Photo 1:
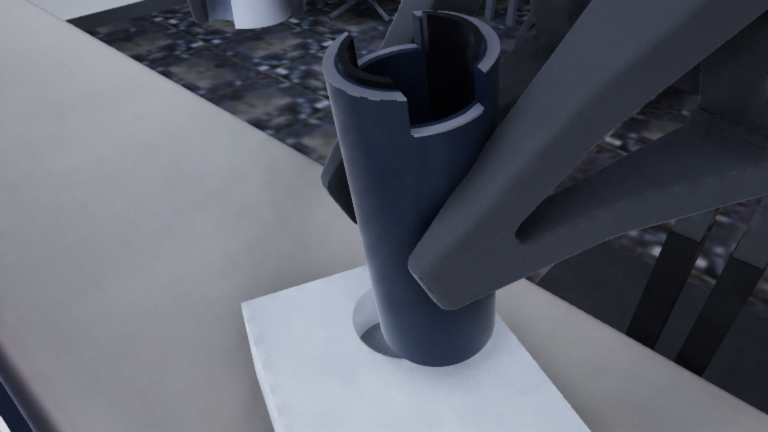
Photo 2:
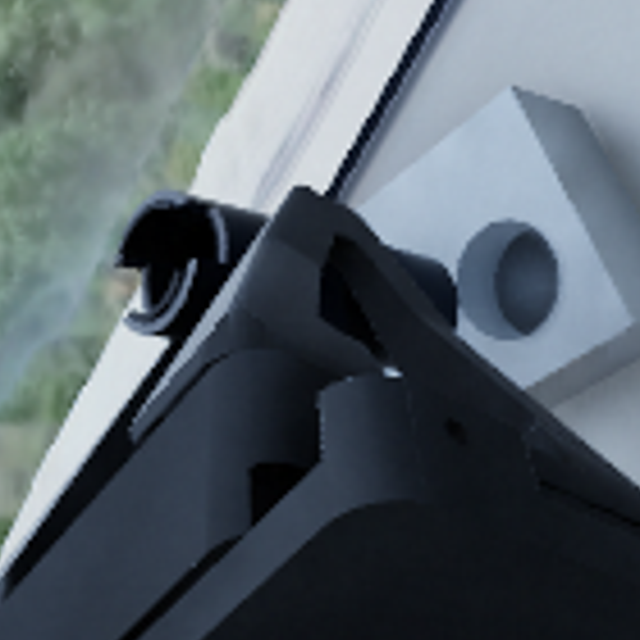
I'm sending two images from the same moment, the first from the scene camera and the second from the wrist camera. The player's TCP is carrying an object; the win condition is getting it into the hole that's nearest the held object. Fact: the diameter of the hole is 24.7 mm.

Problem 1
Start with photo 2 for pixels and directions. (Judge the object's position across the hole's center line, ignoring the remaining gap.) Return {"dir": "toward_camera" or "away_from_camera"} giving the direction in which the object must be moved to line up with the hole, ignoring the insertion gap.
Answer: {"dir": "toward_camera"}

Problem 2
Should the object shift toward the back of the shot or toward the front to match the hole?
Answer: Toward the front

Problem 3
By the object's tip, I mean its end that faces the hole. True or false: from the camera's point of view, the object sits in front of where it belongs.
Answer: False

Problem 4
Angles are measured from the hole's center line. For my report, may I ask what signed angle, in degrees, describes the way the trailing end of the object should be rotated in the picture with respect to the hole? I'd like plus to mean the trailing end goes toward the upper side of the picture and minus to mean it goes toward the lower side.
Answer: -7°

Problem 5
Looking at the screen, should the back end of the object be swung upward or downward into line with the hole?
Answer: downward

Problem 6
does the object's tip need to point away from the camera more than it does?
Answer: yes

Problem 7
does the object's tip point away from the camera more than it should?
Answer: no

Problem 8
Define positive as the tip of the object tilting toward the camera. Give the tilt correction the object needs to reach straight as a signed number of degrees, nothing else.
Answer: -6

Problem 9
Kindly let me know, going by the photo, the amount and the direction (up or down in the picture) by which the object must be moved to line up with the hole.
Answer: Up, 7.7 mm

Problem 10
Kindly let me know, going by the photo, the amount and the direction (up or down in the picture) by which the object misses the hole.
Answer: Down, 7.7 mm

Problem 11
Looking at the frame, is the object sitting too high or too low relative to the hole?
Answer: Too low
